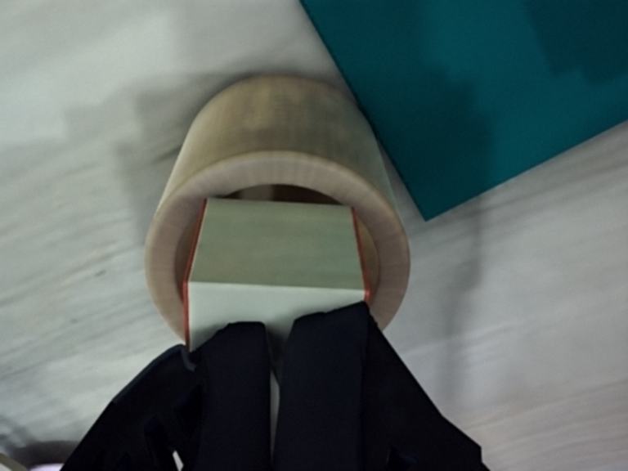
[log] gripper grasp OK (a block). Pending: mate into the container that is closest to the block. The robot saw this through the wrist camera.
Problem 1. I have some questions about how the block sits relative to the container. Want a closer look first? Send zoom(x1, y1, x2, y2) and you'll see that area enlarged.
zoom(130, 91, 510, 471)
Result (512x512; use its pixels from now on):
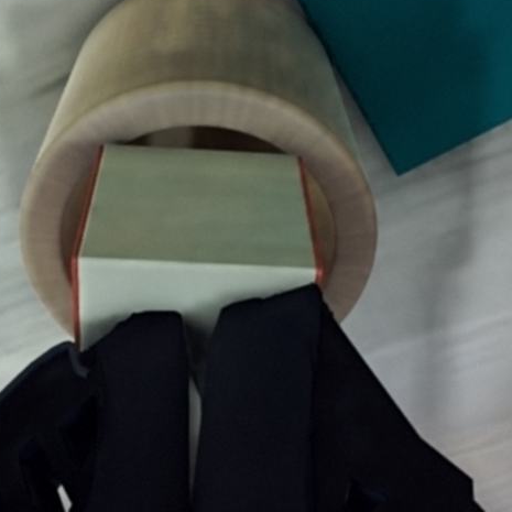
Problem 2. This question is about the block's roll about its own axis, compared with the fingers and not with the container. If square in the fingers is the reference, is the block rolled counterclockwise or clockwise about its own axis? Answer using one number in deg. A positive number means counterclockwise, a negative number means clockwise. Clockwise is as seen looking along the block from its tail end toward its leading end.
-11
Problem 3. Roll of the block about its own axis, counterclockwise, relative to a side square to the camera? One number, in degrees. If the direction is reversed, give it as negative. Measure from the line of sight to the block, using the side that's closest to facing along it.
-1
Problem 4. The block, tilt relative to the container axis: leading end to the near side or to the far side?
Near side
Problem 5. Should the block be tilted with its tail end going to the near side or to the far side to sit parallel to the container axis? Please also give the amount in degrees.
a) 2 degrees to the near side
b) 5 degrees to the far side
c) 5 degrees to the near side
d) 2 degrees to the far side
a
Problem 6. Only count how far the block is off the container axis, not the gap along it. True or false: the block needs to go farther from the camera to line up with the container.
True
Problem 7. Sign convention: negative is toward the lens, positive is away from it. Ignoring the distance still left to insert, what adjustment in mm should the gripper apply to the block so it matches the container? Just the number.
5
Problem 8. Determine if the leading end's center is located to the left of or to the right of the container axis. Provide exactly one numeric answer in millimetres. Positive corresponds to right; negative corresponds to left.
-1
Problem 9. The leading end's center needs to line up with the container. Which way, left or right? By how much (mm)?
1 mm right
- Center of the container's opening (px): (199, 250)
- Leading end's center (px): (196, 228)
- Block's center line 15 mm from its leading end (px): (195, 287)
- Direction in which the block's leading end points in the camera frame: [-0.03, -0.53, 0.85]
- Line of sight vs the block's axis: 34 degrees
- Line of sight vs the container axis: 34 degrees
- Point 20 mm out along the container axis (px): (196, 330)
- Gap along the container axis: 1 mm
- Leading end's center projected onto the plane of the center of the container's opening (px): (197, 225)
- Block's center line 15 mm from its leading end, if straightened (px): (194, 285)
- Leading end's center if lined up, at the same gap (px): (199, 254)
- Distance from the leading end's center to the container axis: 5 mm
